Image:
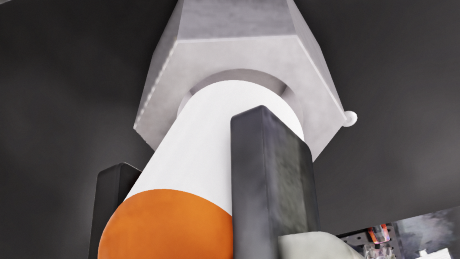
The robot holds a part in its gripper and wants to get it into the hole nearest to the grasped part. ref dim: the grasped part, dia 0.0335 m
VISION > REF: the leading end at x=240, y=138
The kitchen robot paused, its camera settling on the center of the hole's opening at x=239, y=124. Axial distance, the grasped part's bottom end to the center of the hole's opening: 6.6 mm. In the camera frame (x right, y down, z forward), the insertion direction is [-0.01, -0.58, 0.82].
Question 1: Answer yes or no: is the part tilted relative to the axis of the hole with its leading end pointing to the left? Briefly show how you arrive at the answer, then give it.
Leading end at x=240, y=138
30 mm back along its center line: x=205, y=207
If it were straight, that would be at x=245, y=222
The difference has a component of 38.3 px to the left
At about 4.76 px/mm, that's 38.3 / 4.76 = 8.0 mm
Its back end leans asin(8.0 / 30) = 15° that way, so its leading end points to the right
Final answer: no
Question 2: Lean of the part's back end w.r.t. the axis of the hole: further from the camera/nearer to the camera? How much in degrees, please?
7° nearer
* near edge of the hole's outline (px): x=237, y=68
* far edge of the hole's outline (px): x=242, y=173
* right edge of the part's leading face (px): x=305, y=143
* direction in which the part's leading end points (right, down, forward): [0.26, -0.46, 0.85]
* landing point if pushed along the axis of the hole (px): x=240, y=124
